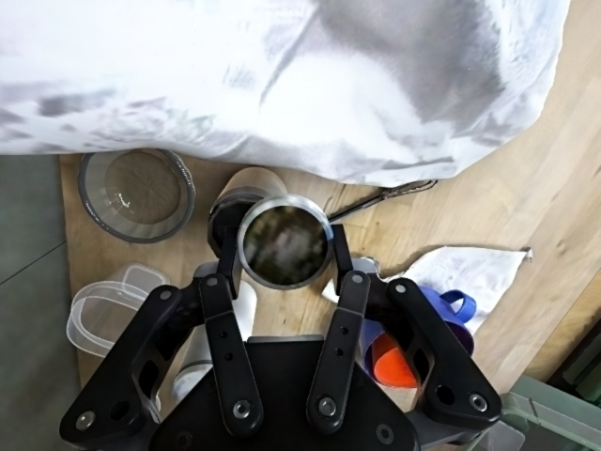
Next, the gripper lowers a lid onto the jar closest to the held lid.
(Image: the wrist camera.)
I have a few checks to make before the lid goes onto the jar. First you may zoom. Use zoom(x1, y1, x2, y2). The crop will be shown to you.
zoom(120, 110, 410, 400)
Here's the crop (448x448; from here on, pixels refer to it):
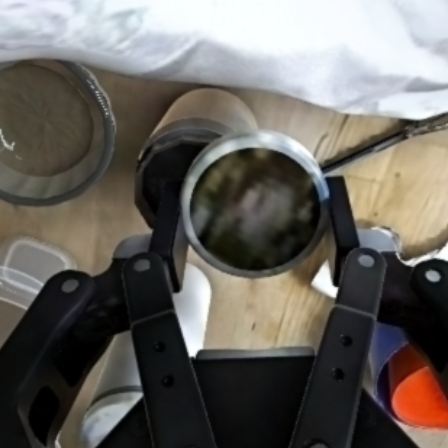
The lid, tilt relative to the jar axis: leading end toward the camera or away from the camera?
Away
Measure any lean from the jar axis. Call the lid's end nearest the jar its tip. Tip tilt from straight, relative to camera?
6° away from the camera.
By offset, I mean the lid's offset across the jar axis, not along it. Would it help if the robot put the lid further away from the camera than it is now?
Yes
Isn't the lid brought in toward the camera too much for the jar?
Yes
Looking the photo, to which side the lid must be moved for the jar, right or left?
Left
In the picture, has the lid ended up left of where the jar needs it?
No
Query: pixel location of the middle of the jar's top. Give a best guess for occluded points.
[193, 195]
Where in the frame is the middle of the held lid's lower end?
[255, 199]
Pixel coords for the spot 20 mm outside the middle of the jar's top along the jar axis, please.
[187, 219]
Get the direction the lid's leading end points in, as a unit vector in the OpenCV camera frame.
[-0.07, -0.32, 0.95]
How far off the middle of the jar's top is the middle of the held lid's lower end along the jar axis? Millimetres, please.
15 mm
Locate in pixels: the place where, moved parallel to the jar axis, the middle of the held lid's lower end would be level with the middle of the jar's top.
[255, 182]
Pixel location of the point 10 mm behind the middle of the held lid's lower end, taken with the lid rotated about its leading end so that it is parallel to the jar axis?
[255, 212]
